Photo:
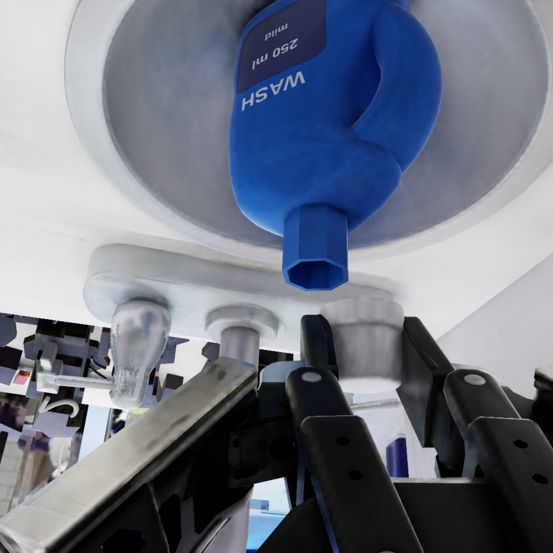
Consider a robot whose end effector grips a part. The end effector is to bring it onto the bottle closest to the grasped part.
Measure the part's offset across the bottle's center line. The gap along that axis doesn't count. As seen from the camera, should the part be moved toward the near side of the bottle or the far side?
near
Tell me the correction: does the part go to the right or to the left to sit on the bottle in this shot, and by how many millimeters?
To the left, 13.2 millimeters
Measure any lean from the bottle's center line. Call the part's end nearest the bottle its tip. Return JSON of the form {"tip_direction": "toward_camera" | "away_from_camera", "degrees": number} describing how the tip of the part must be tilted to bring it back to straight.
{"tip_direction": "away_from_camera", "degrees": 7}
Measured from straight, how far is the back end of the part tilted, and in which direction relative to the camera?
7°, away from the camera
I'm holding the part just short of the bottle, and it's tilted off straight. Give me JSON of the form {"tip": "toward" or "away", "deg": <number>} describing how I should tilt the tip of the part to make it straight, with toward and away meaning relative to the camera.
{"tip": "away", "deg": 7}
